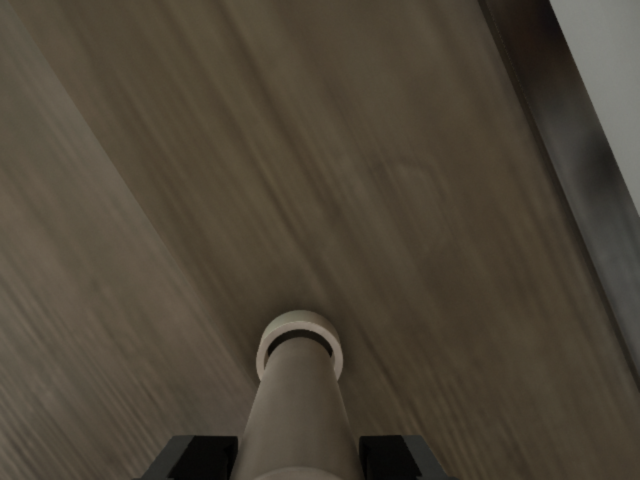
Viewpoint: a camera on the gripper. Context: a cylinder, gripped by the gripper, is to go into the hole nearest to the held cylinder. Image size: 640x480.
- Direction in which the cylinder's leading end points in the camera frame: [-0.05, 0.04, 1.00]

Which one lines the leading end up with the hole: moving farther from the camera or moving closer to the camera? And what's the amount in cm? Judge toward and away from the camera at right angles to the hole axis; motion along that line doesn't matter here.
Farther, 0.04 cm
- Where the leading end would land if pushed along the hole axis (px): (299, 362)
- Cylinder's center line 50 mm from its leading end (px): (297, 434)
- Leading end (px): (299, 370)
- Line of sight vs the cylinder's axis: 20°
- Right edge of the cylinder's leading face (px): (333, 371)

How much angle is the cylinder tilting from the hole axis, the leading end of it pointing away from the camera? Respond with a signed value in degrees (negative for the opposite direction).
11
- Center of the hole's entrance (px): (299, 363)
